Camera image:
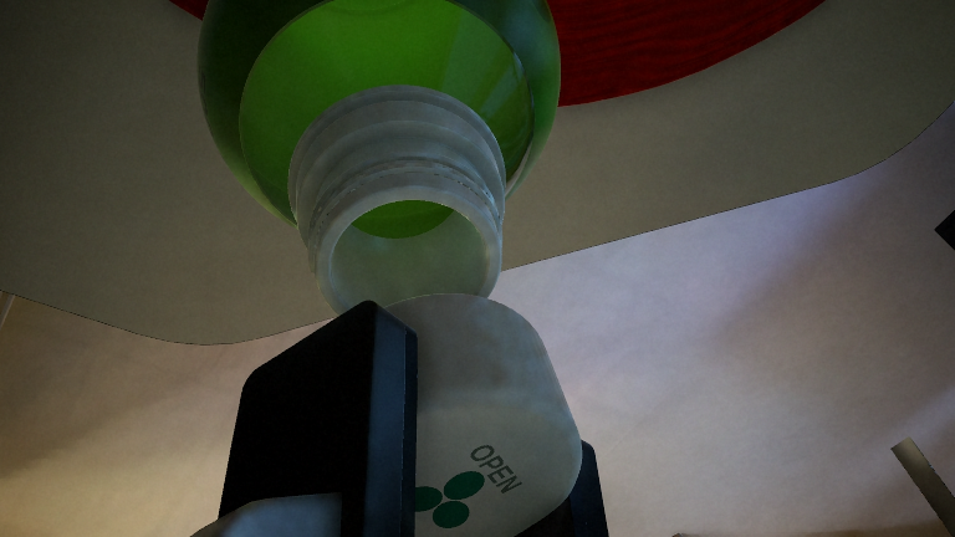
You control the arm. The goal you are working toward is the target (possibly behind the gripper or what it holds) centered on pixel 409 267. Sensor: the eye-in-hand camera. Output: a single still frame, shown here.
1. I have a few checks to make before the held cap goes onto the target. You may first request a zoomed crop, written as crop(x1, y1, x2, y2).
crop(210, 87, 660, 537)
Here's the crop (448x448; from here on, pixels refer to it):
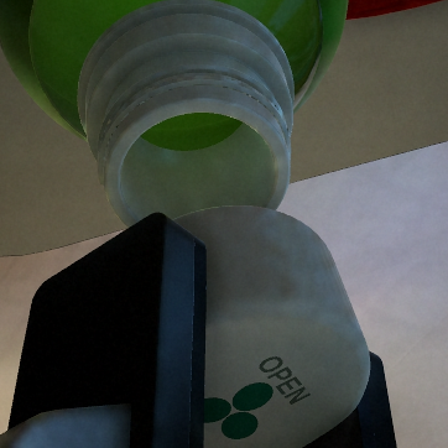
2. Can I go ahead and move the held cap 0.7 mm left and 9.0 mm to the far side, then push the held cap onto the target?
No. That move goes the wrong way. Swing the held cap's tail end 4 degrees left, pivoting on its leading end. Shift the held cap 0.7 mm left and 9.0 mm to the near side. Then slide it straight on.
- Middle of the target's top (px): [198, 179]
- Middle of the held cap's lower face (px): [220, 292]
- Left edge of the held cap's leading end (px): [102, 316]
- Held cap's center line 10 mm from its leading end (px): [234, 351]
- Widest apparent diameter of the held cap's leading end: 236 px
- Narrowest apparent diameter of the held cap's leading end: 165 px
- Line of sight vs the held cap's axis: 46 degrees
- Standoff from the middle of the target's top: 12.4 mm
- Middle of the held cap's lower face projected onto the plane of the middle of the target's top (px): [211, 230]
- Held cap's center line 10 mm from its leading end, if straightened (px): [228, 351]
